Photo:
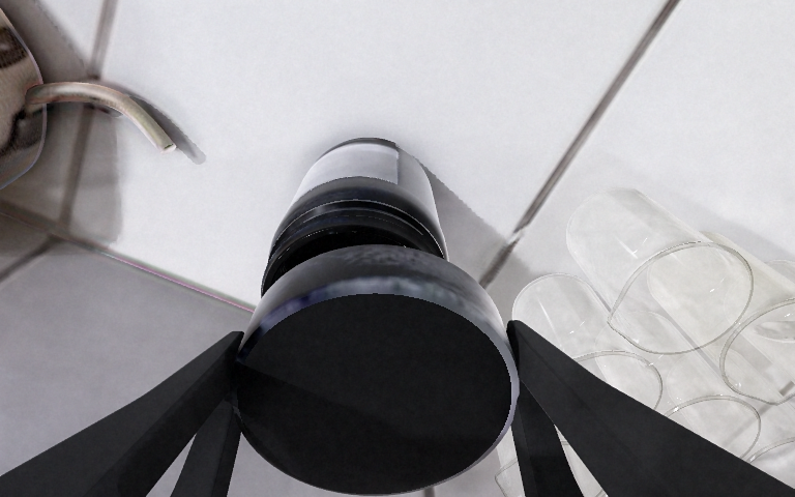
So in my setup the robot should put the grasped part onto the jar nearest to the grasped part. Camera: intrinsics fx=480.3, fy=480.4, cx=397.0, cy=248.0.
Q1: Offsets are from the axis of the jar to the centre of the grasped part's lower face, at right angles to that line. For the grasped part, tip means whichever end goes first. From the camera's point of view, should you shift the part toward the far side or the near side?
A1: The far side

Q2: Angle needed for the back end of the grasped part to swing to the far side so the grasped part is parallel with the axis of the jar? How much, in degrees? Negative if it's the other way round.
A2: -2

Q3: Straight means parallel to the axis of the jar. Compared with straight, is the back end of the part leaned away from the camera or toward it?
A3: Away from the camera

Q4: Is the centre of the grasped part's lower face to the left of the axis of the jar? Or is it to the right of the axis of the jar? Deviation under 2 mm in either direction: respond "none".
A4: Right

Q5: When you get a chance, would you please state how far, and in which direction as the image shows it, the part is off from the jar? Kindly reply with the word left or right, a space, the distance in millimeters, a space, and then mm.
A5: right 7.3 mm

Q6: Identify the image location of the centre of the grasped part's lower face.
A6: (376,356)

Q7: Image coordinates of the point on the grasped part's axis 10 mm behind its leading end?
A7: (376,385)

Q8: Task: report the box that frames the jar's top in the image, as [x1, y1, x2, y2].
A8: [260, 225, 446, 380]

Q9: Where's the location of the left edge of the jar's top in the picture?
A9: (259,302)

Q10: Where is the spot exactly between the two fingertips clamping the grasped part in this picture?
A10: (376,344)

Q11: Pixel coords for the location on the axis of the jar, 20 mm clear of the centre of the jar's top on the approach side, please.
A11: (349,350)

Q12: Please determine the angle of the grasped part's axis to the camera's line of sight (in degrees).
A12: 41

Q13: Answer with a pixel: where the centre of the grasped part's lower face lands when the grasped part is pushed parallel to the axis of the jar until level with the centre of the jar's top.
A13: (379,296)

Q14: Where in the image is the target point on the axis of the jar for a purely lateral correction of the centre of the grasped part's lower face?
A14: (347,371)
